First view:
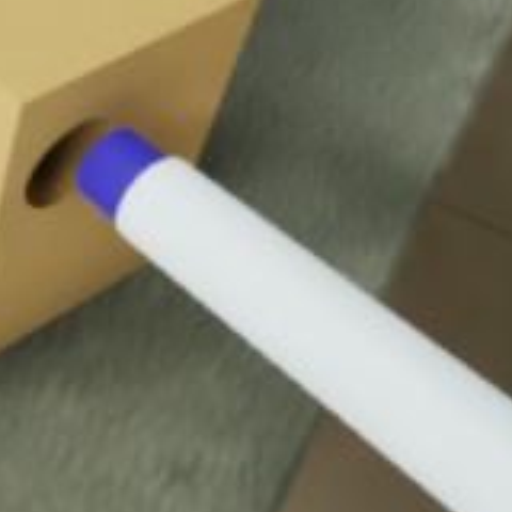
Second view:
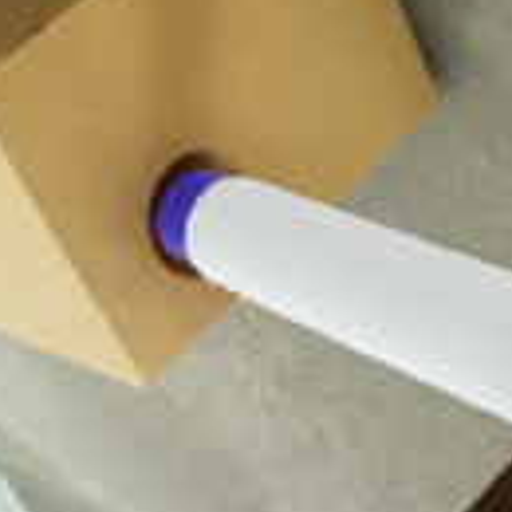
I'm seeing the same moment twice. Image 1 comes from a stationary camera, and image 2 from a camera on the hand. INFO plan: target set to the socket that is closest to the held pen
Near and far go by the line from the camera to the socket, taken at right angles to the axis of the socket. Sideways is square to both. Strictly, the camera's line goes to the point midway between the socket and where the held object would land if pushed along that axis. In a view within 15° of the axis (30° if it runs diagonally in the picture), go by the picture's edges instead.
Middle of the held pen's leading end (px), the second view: [195, 214]
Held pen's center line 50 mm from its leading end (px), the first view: [462, 442]
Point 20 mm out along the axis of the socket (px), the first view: [181, 267]
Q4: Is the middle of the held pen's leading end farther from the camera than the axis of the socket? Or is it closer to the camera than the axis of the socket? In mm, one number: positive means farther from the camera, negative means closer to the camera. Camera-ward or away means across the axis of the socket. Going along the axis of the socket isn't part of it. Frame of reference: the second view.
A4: -3.5
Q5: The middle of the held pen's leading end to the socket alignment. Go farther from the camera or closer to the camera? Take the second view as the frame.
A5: Farther
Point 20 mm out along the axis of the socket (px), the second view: [304, 237]
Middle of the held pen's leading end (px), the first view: [105, 161]
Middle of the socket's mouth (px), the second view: [200, 214]
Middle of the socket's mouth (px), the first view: [70, 163]
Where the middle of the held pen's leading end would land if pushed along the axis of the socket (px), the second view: [178, 210]
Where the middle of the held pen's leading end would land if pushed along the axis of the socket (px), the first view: [87, 144]
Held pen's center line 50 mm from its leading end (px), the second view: [467, 327]
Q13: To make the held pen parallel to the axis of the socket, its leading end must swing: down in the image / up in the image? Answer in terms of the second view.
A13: Down
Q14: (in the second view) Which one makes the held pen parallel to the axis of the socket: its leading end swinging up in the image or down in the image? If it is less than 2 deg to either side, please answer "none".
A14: Down
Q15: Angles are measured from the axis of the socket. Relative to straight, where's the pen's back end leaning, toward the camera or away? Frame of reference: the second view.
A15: It's leaning toward the camera.
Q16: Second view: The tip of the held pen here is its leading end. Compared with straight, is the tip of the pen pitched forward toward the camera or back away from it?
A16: The tip is pitched back away from the camera.
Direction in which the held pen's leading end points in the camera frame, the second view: [-0.73, -0.25, 0.63]
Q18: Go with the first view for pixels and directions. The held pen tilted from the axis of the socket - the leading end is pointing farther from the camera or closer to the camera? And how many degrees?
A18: Farther, 6 deg
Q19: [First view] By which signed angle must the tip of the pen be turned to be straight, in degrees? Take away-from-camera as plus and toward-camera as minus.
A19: -6°
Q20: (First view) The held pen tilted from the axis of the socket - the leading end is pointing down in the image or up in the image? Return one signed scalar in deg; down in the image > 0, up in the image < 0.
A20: 4
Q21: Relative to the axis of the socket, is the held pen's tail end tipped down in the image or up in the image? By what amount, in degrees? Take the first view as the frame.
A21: Up, 4 deg
